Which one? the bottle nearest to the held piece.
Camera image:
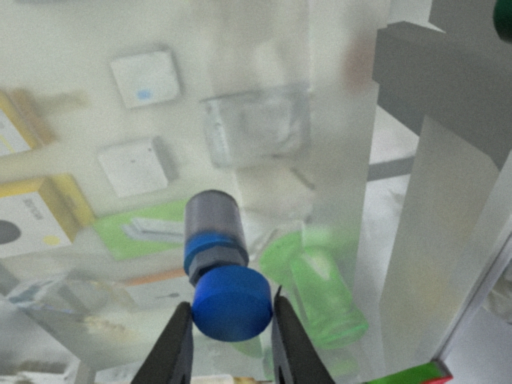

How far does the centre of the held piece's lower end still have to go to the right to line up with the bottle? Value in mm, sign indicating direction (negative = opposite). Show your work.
Leading end at (233, 293), bottle at (218, 278)
Gap along the axis ≈ 8.1 mm
Pushed straight on, it lands at (230, 274)
Its miss has a component of 12.5 px to the right
Scale that way ≈ 2.78 px/mm
Offset = 12.5 / 2.78 = 4.5 mm
Answer: -4.5

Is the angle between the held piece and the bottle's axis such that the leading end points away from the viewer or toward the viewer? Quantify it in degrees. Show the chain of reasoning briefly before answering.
If it were straight, the held piece would be seen about 57° from end-on
It's seen about 48° from end-on
Its tail end leans 57 - 48 = 9° toward the viewer, so its leading end points away from the viewer
Answer: 9 degrees away

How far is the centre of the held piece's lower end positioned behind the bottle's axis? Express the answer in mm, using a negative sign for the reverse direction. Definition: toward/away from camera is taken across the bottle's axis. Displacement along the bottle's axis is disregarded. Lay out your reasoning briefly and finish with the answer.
Leading end at (233, 293), bottle at (218, 278)
Gap along the axis ≈ 8.1 mm
Pushed straight on, it lands at (230, 274)
Its miss has a component of 2.6 px toward the viewer
Scale that way ≈ 1.7 px/mm
Offset = 2.6 / 1.7 = 1.5 mm
Answer: -1.5

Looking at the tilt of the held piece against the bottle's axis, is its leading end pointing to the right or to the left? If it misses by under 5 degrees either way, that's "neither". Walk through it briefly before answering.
Leading end at (233, 293)
10 mm back along its center line: (232, 318)
If it were straight, that would be at (237, 321)
The difference has a component of 4.6 px to the left
At about 3.21 px/mm, that's 4.6 / 3.21 = 1.4 mm
Its tail end leans asin(1.4 / 10) = 8° that way, so its leading end points to the right
Answer: Right
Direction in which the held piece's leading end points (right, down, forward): [-0.04, -0.50, 0.87]
